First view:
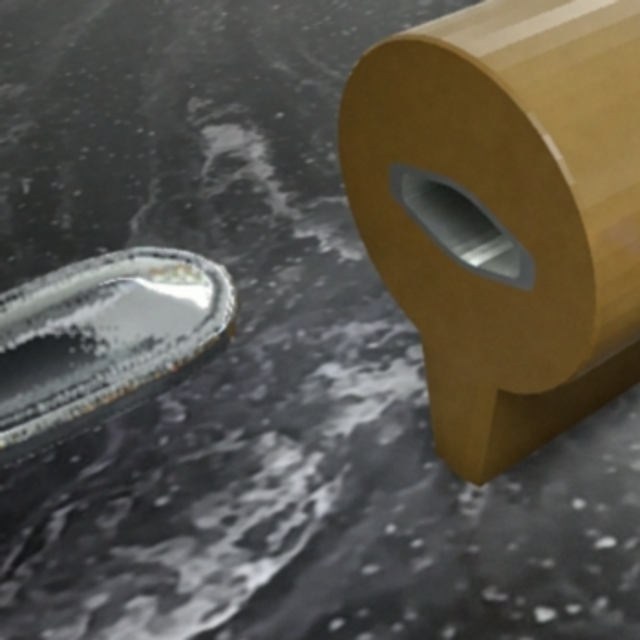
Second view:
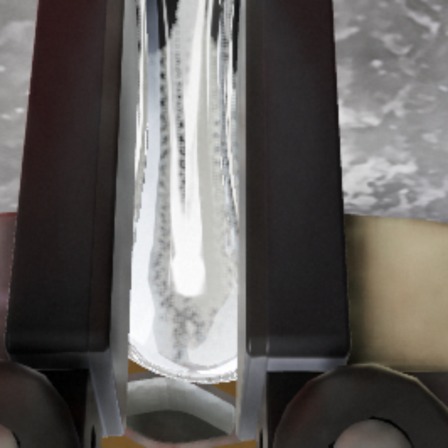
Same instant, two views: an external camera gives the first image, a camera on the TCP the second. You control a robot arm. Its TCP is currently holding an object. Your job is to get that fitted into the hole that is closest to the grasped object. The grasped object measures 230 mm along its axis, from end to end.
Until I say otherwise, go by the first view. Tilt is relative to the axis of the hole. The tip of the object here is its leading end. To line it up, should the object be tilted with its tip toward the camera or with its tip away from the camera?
Tilt it 2° with its tip away from the camera.
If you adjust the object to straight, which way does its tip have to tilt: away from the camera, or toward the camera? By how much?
Away from the camera, 2 degrees
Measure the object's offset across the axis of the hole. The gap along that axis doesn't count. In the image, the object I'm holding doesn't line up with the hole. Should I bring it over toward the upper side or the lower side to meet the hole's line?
lower
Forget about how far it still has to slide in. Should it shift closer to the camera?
Yes
